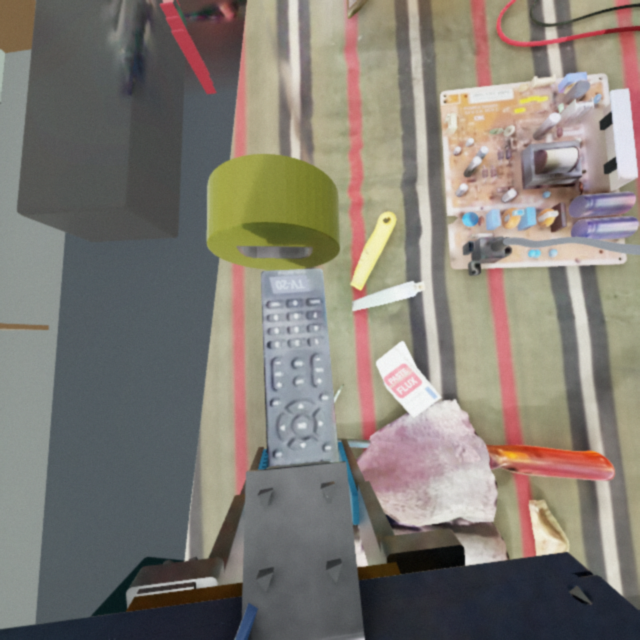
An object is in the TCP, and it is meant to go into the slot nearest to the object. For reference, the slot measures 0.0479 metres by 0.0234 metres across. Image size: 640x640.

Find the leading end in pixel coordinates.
(292, 273)
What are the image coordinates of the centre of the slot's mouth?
(276, 252)
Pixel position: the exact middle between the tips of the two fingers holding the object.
(303, 456)
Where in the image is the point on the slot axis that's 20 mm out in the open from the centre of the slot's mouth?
(276, 278)
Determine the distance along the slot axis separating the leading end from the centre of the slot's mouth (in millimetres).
18 mm
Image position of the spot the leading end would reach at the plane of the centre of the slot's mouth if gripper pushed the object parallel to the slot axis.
(291, 249)
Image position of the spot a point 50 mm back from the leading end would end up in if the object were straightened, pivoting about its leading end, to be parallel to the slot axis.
(293, 342)
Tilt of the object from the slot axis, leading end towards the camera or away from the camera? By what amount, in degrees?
away, 3 degrees
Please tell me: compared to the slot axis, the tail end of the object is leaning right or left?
right
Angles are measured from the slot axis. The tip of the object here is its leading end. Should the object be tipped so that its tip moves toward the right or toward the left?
Its tip should move toward the right.
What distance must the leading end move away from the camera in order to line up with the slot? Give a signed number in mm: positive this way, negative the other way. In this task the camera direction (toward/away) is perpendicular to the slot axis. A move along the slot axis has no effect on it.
7
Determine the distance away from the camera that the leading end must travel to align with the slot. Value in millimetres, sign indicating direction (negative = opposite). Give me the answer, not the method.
7
